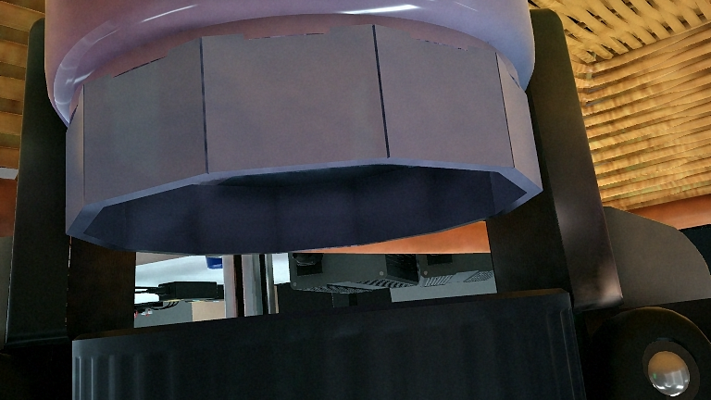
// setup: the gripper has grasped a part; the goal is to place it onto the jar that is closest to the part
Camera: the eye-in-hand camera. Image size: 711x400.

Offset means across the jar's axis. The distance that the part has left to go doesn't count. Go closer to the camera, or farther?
Closer.
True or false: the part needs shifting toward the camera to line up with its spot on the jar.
True
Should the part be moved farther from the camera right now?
No
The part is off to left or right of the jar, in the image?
Right
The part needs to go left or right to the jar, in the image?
Left
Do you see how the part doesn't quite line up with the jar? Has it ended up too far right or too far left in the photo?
It's ended up too far right.
